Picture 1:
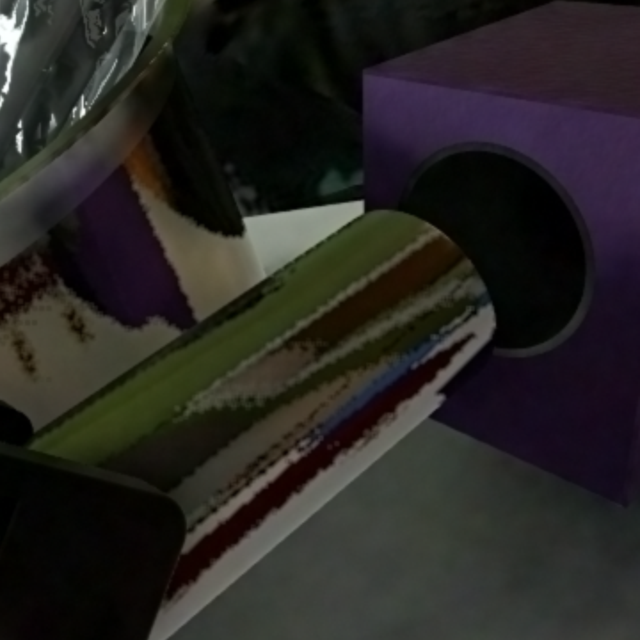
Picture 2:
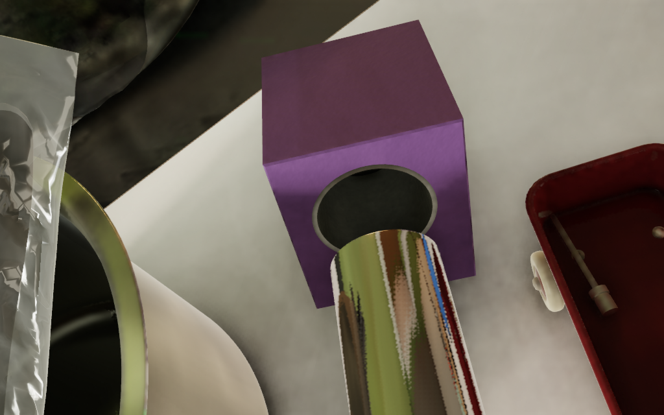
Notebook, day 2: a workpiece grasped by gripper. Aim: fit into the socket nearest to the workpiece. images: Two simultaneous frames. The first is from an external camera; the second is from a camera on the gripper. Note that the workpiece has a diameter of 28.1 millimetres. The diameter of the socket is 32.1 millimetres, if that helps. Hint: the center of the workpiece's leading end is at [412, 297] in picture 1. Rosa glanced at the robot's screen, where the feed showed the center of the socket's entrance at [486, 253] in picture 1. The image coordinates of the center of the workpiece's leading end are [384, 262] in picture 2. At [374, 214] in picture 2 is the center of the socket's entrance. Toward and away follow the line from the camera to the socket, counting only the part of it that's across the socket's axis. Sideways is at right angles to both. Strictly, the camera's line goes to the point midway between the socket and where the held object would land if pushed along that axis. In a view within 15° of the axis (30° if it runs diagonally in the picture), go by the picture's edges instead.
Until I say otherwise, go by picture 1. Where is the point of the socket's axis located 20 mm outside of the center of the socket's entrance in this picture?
[403, 300]
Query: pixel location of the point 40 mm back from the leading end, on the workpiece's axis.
[209, 450]
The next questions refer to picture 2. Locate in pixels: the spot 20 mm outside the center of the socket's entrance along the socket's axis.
[386, 267]
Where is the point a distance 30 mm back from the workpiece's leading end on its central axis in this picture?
[407, 372]
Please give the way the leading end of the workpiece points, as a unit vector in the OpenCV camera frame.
[-0.11, -0.76, 0.64]
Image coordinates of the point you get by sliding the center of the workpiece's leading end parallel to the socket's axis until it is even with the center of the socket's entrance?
[374, 215]
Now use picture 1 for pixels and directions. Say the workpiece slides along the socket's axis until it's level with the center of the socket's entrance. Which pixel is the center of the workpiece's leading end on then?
[486, 255]
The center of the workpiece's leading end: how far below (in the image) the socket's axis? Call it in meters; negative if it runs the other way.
0.0002
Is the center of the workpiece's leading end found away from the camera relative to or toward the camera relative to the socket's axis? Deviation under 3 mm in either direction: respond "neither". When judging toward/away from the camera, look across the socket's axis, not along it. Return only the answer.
neither
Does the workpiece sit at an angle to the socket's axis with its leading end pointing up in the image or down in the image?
Up
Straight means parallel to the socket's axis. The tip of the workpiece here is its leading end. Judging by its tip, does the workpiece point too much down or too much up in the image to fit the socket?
up
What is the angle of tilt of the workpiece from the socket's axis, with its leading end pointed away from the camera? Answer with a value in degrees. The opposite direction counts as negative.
-5.4
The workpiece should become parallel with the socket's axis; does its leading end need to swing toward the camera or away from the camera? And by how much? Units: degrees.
Away, 5.4°
